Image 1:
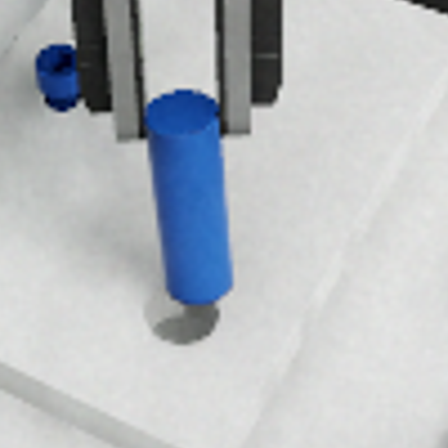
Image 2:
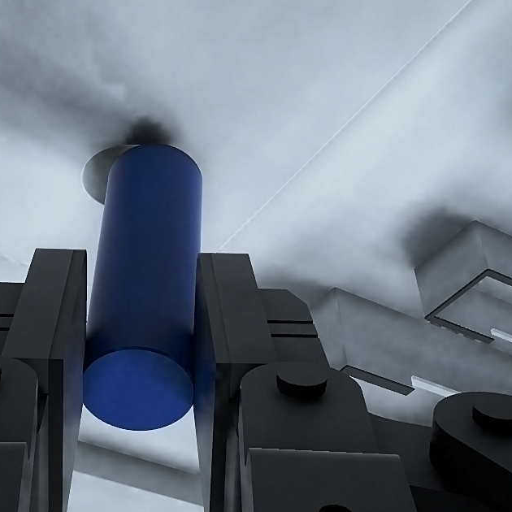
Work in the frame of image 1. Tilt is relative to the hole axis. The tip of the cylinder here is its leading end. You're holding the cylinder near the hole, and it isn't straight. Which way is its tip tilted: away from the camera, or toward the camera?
toward

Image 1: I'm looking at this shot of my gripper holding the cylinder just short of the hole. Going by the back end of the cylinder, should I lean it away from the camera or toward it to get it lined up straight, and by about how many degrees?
Toward the camera, 12°

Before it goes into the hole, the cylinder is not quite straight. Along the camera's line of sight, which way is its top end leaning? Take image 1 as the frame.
Away from the camera

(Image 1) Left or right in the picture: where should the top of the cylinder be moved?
Right

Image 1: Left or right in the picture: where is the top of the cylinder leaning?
Left

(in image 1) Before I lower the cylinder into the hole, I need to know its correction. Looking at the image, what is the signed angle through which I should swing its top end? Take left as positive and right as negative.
-5°

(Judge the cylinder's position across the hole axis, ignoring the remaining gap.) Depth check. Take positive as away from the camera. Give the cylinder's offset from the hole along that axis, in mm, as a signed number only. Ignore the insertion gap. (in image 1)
+5.0

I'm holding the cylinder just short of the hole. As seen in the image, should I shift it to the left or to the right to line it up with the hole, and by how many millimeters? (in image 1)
To the left, 3.9 mm
